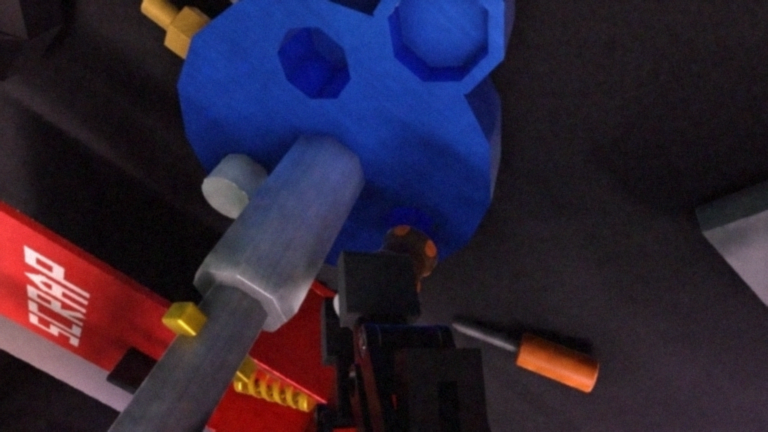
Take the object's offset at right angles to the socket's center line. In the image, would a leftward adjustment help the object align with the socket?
Yes
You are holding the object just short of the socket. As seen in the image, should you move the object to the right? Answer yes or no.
No
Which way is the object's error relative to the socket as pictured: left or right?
Right
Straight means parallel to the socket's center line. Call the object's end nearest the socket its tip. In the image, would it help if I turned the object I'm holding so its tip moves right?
No
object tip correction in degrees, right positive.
-12
